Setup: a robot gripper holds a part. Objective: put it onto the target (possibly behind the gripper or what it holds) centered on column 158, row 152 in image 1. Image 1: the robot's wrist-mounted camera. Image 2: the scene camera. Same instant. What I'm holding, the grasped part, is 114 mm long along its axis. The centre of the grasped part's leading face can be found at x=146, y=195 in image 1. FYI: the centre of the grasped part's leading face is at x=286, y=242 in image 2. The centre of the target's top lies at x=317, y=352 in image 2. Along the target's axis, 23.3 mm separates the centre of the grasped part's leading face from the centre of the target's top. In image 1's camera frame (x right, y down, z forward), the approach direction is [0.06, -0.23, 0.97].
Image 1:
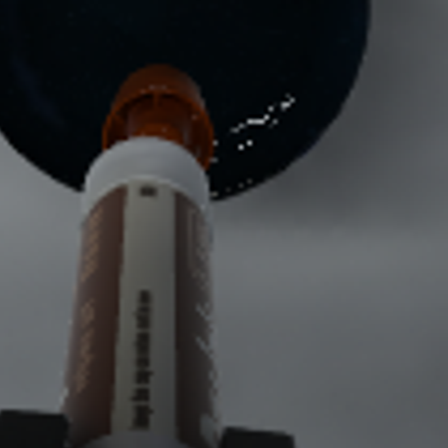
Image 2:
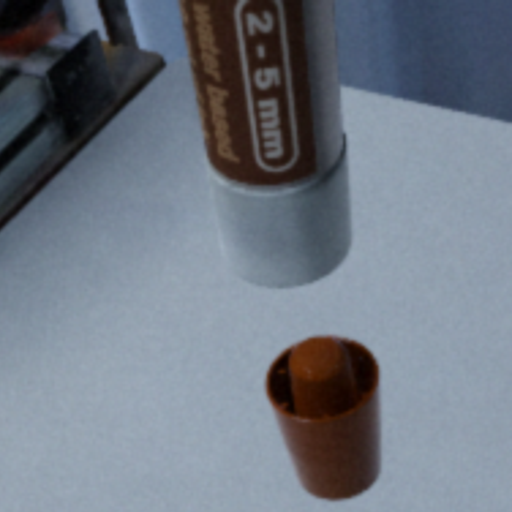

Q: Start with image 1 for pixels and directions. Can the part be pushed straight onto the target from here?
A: Not yet. Tilt the part's tail end 4 degrees towards the camera, pivoting on its leading end. Shift the part 0.2 cm right. Then push it straight on.
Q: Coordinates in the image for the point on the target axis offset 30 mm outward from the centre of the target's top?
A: x=158, y=213
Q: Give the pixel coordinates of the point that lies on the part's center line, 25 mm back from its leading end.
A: x=144, y=267
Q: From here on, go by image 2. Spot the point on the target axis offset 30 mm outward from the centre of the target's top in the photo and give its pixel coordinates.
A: x=288, y=196
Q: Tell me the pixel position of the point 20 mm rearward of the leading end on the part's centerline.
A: x=271, y=120
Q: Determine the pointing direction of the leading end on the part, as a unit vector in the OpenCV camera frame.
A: [0.11, 0.58, 0.81]
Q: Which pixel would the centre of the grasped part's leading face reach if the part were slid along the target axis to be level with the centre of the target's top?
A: x=309, y=359
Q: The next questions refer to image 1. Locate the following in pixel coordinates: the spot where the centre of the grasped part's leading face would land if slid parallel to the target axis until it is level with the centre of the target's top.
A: x=147, y=149
